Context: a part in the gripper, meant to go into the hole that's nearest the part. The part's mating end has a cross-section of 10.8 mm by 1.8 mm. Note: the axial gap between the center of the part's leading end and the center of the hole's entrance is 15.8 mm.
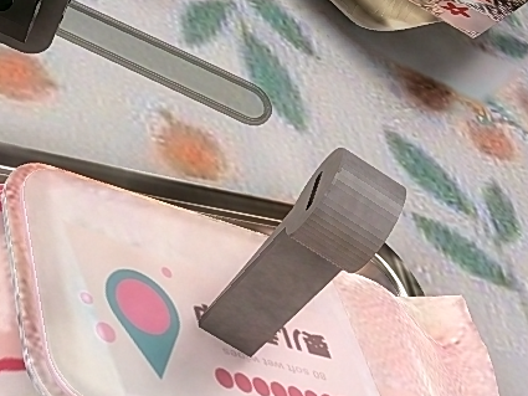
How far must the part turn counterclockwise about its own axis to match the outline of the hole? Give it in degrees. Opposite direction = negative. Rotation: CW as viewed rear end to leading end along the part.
2
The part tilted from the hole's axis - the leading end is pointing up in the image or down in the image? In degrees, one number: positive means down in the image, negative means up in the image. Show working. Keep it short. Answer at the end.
Leading end at (271, 113)
30 mm back along its center line: (125, 48)
If it were straight, that would be at (136, 26)
The difference has a component of 23.8 px down in the image
At about 5.43 px/mm, that's 23.8 / 5.43 = 4.4 mm
Its rear end leans asin(4.4 / 30) = 8° that way, so its leading end points up in the image
So: -8
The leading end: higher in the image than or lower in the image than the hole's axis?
higher
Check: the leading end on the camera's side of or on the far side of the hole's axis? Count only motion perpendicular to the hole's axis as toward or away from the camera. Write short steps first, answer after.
Leading end at (271, 113), hole at (314, 190)
Gap along the axis ≈ 15.8 mm
Pushed straight in, it lands at (338, 157)
Its miss has a component of 2.8 px towards the camera
Scale that way ≈ 1.04 px/mm
Offset = 2.8 / 1.04 = 2.7 mm
So: camera's side
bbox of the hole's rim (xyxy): [304, 169, 323, 212]
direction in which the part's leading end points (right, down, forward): [0.90, 0.37, 0.21]
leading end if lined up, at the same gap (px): (247, 148)
